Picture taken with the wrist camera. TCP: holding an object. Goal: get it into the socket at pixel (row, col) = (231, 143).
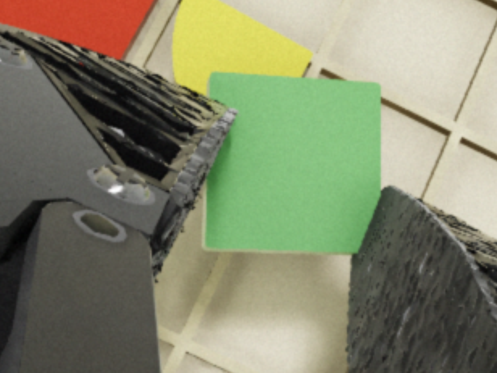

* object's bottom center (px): (289,168)
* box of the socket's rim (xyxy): [33, 129, 247, 336]
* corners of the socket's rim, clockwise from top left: (107,129), (247,197), (180,336), (33,266)
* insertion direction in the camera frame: [-0.18, 0.22, 0.96]
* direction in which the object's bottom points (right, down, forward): [-0.20, 0.15, 0.97]
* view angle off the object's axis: 15 degrees
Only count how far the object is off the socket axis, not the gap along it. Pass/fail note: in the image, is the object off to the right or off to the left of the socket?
Off to the right
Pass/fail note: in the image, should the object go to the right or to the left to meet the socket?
To the left
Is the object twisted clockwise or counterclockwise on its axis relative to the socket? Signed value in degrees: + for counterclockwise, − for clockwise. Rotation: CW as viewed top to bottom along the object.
24
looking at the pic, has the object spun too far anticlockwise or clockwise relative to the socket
anticlockwise
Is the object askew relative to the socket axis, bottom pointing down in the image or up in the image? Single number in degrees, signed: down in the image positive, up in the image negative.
-4
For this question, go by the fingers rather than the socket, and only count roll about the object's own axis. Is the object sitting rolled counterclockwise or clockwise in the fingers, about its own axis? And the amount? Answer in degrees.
counterclockwise, 23 degrees
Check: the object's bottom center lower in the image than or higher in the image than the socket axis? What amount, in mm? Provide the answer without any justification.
higher, 5 mm
